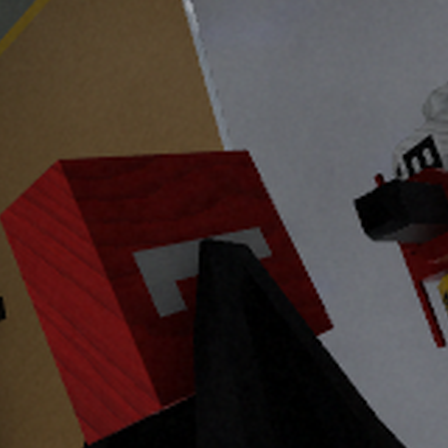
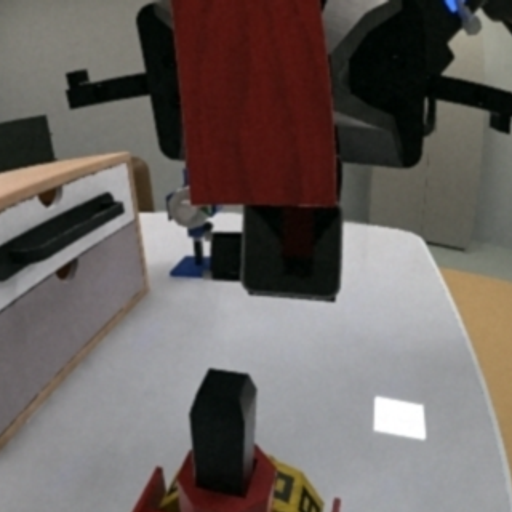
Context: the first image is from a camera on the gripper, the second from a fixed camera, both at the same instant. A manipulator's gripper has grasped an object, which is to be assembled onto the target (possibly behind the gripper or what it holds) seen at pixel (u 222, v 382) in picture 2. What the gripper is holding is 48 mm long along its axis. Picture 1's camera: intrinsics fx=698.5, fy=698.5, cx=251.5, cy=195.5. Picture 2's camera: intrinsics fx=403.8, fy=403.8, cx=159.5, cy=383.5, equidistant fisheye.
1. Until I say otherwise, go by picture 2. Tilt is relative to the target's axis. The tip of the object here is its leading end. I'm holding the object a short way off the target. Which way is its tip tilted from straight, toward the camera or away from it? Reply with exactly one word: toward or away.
toward
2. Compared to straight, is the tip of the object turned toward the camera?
Yes
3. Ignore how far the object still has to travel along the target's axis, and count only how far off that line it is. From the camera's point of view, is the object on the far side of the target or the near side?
The far side
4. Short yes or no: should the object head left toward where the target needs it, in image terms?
Yes
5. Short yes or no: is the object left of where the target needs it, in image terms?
No
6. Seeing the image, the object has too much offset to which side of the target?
The right
